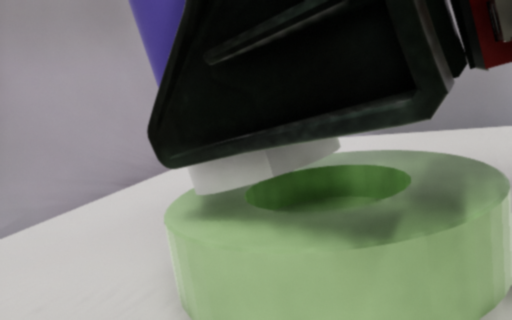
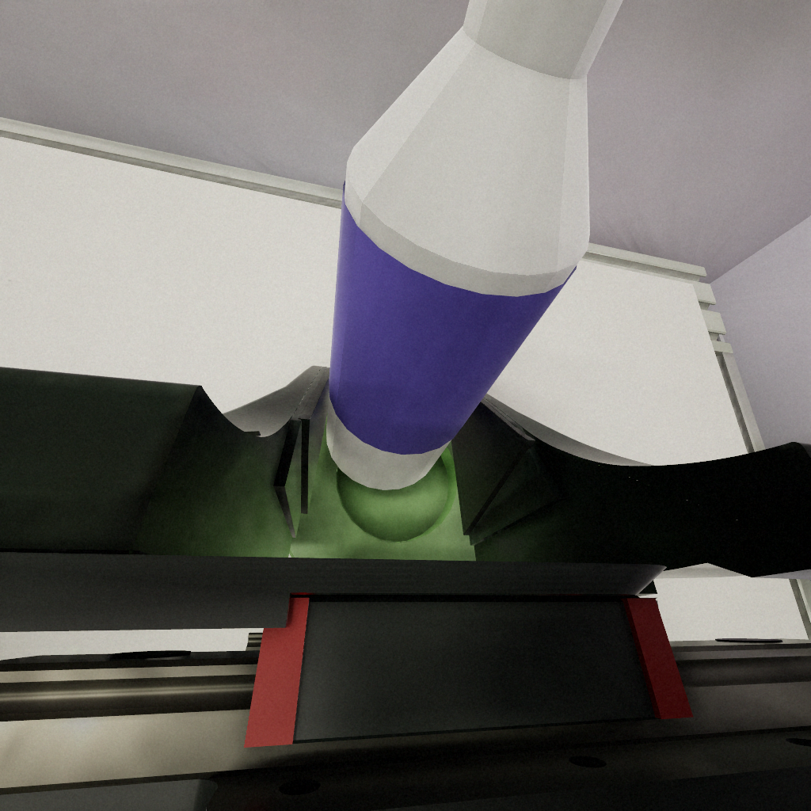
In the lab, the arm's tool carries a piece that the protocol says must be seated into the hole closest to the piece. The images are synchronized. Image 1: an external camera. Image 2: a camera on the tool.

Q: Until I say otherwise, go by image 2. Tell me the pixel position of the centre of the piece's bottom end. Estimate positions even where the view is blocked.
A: [384, 434]

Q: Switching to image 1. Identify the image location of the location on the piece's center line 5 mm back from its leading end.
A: [262, 154]

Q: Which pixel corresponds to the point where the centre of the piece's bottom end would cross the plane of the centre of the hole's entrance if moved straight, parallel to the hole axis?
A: [270, 192]

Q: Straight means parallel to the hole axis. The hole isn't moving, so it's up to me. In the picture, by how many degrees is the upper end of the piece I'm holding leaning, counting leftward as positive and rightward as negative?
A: 10.2°

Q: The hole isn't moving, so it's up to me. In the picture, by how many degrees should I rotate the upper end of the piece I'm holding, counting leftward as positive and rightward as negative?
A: -10.2°

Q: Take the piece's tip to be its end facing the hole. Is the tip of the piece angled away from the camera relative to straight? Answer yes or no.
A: no

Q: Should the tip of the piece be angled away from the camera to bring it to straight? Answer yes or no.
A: yes

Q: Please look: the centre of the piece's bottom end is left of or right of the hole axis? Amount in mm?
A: Left, 18.2 mm

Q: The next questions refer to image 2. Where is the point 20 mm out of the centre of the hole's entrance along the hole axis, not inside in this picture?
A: [408, 467]

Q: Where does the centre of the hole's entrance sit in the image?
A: [398, 476]

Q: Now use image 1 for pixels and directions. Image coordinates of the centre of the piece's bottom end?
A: [267, 168]

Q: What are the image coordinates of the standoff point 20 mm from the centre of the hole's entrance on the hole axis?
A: [317, 125]

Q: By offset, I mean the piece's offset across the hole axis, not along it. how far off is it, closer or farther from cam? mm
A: closer, 1.5 mm

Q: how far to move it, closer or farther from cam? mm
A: farther, 1.5 mm

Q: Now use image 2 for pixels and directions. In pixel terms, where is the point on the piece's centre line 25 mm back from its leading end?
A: [395, 404]

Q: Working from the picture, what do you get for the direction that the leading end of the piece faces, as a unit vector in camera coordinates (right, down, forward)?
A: [-0.22, 0.53, 0.82]

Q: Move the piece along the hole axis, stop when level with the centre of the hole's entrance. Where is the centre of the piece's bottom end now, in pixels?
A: [381, 439]

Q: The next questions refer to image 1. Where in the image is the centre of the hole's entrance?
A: [324, 184]
